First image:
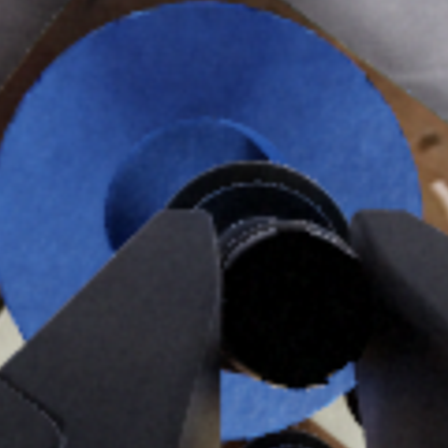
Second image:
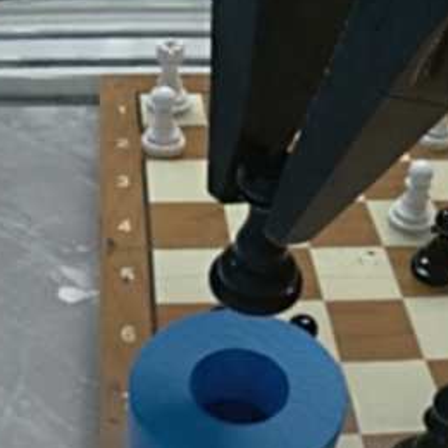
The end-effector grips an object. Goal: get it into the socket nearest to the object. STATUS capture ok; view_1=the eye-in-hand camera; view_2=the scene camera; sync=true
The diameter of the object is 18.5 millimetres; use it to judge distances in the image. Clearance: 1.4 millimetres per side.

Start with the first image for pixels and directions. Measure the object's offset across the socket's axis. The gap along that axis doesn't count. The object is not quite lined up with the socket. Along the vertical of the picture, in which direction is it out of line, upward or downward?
Downward
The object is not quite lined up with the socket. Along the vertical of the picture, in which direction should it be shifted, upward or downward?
Upward
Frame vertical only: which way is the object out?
Toward the bottom
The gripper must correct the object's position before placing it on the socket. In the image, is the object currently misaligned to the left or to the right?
To the right
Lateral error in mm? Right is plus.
2 mm
